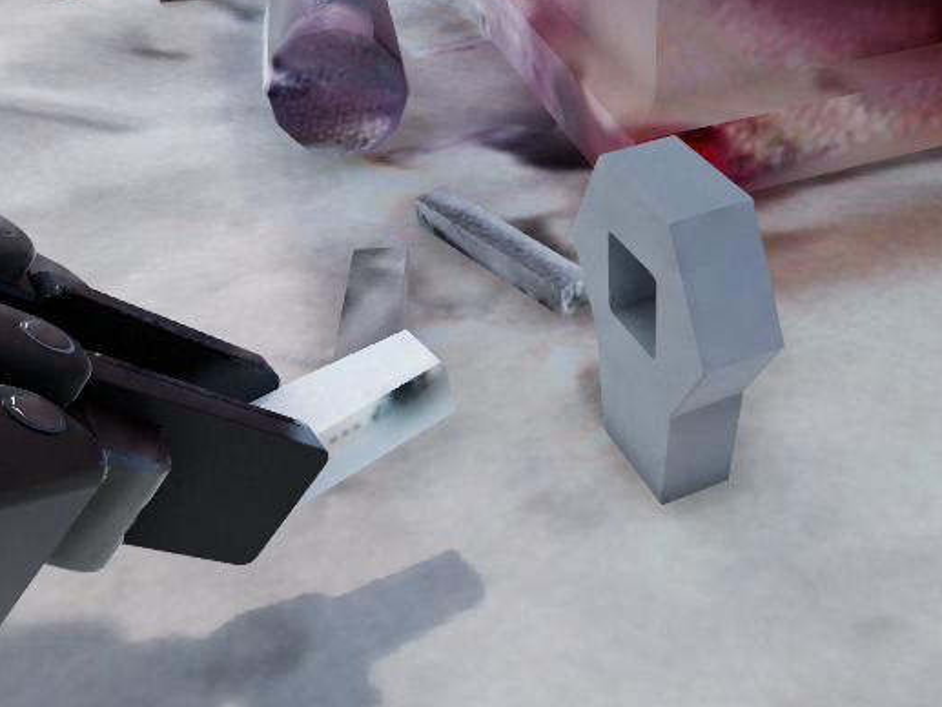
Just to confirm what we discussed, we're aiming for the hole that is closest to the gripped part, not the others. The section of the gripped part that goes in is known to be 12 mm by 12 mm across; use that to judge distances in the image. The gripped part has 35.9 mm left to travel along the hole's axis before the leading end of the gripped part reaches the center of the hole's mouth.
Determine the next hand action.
Swing the gripped part's tail end 10 deg toward the top of the picture, pivoting on its leading end. Twist it 3 deg counterclockwise, as seen from its tail end. Then slide it straight in.
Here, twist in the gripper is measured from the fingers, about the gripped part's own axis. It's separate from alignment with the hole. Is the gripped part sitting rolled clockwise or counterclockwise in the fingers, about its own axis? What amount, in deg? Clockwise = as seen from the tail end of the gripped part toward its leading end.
clockwise, 1 deg
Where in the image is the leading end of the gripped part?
(434, 368)
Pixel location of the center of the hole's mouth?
(631, 295)
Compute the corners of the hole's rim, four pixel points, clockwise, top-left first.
(607, 228), (656, 279), (655, 362), (609, 309)
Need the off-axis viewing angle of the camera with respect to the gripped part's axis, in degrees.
77 deg
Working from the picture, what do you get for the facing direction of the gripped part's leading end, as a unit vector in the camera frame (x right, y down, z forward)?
[0.82, -0.47, 0.33]
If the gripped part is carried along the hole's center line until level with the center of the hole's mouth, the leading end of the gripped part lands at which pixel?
(631, 304)
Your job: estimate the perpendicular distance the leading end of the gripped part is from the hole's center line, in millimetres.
1.9 mm
